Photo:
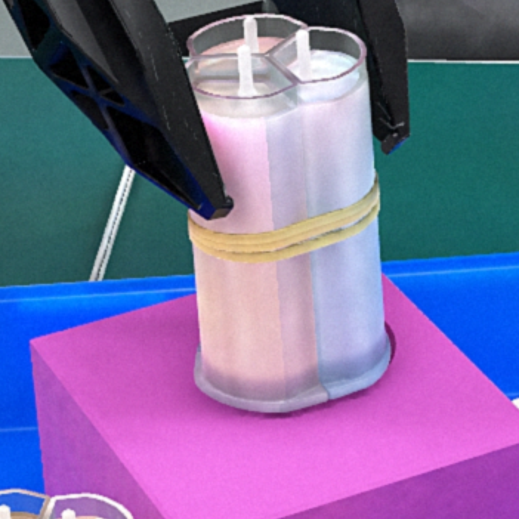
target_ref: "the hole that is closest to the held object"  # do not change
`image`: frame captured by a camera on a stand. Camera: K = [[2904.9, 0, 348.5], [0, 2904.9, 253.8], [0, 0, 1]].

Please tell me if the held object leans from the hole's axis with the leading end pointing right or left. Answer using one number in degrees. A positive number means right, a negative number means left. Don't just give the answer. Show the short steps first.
Leading end at (289, 357)
50 mm back along its center line: (271, 123)
If it were straight, that would be at (277, 125)
The difference has a component of 5.7 px left
At about 5.54 px/mm, that's 5.7 / 5.54 = 1.0 mm
Its top leans asin(1.0 / 50) = 1° that way, so its leading end points right
Answer: 1
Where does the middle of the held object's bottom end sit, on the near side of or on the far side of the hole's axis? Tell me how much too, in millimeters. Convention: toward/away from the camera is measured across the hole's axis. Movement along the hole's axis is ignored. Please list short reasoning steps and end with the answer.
Leading end at (289, 357), hole at (293, 347)
Gap along the axis ≈ 0.8 mm
Pushed straight in, it lands at (289, 361)
Its miss has a component of 14.2 px to the near side
Scale that way ≈ 2.84 px/mm
Offset = 14.2 / 2.84 = 5.0 mm
Answer: Near side, 5.0 mm
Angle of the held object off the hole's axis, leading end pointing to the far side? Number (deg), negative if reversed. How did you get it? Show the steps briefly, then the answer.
If it were straight, the held object would be seen about 57° from end-on
It's seen about 58° from end-on
Its top leans 58 - 57 = 1° to the far side, so its leading end points to the near side
Answer: -1
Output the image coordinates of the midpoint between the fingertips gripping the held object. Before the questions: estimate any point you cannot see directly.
(312, 181)
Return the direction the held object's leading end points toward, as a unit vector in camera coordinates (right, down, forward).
[0.05, 0.86, 0.50]
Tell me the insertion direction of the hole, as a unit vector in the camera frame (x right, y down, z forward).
[0.03, 0.86, 0.51]
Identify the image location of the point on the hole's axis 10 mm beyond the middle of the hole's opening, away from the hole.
(291, 302)
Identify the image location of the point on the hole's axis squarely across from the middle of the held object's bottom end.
(293, 343)
